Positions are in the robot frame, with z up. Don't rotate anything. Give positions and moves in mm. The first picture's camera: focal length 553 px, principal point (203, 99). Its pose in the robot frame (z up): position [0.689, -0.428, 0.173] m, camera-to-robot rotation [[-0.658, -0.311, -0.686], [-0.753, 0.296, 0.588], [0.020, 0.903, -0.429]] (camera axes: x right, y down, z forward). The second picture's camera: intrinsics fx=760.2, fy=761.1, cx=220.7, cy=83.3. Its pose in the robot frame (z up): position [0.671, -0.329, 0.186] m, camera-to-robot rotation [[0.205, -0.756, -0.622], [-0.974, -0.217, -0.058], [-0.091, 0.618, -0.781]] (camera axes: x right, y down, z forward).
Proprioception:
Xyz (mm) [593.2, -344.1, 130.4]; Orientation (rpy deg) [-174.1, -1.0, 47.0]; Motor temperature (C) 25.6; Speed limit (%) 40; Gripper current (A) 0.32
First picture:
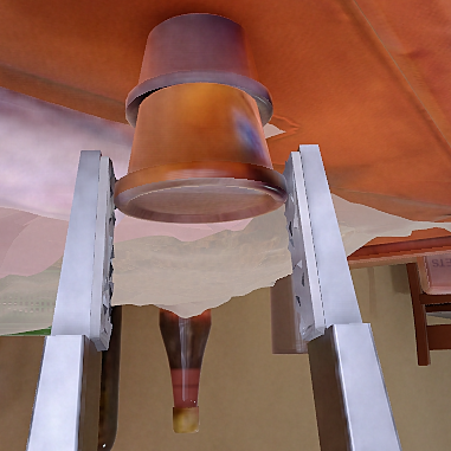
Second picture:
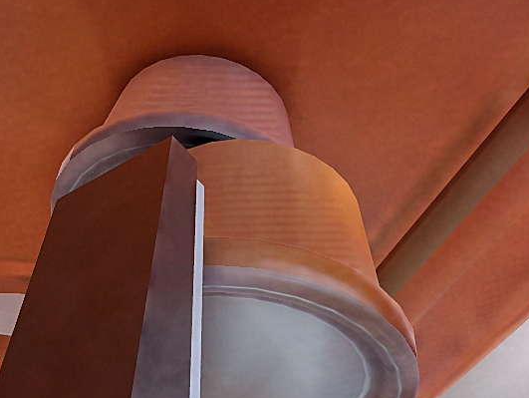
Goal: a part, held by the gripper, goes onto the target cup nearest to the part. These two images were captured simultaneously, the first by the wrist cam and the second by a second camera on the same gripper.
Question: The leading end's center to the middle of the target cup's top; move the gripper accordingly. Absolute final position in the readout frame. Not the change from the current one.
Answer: [583.4, -336.1, 128.5]
